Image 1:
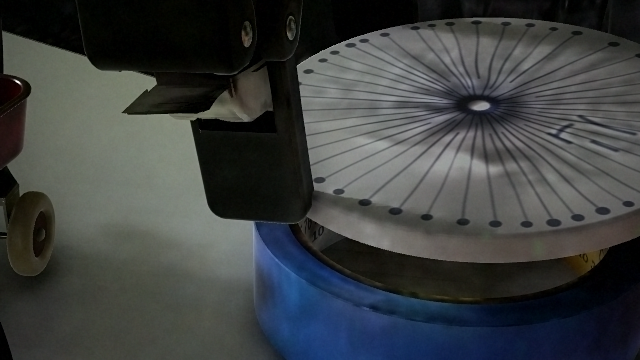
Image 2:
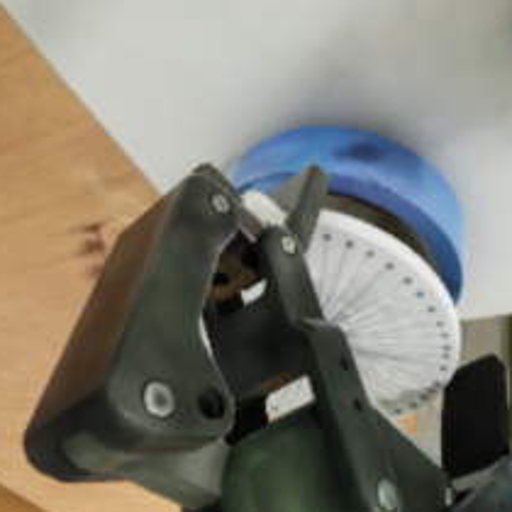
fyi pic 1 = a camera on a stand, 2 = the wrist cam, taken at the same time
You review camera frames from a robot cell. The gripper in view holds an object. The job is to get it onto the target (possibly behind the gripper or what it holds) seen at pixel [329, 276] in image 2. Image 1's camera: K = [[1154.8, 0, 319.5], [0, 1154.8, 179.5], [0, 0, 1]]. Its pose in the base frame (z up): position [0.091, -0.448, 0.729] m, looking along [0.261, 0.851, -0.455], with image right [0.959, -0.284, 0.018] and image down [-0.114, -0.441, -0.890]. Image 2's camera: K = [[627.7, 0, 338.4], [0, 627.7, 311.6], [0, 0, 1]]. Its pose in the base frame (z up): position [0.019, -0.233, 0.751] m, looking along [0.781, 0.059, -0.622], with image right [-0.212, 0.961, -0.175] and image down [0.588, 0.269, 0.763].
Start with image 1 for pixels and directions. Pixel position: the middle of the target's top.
(453, 211)
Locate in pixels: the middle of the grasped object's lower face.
(483, 136)
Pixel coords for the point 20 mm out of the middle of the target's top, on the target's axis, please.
(459, 135)
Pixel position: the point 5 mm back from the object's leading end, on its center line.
(483, 117)
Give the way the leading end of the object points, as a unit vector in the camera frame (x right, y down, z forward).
[0.06, 0.85, 0.52]
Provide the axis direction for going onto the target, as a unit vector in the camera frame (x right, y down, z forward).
[-0.02, 0.89, 0.46]
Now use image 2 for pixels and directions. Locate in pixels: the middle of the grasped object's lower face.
(312, 324)
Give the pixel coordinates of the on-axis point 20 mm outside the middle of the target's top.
(319, 317)
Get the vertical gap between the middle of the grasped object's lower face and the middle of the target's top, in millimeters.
20 mm
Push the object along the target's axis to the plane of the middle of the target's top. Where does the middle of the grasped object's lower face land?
(322, 283)
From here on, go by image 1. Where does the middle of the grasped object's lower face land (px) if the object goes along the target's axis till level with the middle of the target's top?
(476, 211)
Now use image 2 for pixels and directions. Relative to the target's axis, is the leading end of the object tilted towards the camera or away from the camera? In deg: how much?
Away, 6 degrees
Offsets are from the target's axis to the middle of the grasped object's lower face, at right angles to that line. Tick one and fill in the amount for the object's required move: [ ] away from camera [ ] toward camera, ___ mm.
Toward camera, 5 mm
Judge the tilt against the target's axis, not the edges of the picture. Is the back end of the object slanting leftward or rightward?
It slants leftward.
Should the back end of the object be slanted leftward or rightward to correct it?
It should be slanted rightward.
